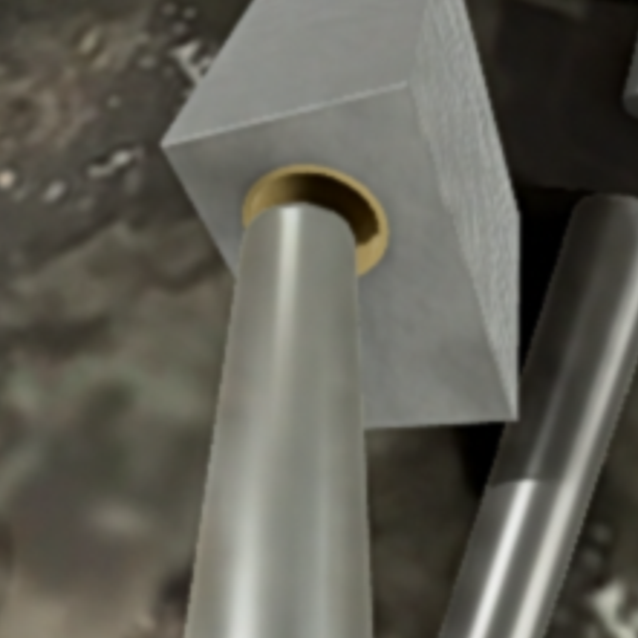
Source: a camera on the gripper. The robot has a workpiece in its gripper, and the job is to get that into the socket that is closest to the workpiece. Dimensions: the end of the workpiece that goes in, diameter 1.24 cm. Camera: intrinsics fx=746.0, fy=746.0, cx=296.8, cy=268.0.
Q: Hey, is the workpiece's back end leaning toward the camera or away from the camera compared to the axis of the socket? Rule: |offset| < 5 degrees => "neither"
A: Away

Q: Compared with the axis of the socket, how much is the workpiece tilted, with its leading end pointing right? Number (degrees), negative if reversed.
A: -12

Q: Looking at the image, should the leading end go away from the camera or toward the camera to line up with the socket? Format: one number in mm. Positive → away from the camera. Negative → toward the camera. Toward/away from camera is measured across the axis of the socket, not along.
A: 6

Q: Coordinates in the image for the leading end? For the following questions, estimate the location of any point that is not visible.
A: (299, 235)

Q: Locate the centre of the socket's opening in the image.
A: (314, 227)

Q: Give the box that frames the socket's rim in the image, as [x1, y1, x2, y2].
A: [250, 172, 379, 276]

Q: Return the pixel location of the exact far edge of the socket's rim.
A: (298, 272)

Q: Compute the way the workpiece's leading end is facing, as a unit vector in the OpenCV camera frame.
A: [0.04, -0.80, 0.60]

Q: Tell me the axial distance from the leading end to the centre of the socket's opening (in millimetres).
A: 9 mm

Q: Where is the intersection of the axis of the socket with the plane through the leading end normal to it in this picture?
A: (295, 284)

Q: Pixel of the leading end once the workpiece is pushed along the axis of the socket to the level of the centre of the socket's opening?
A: (318, 179)

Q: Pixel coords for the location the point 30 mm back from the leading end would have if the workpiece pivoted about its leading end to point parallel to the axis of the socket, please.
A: (197, 530)
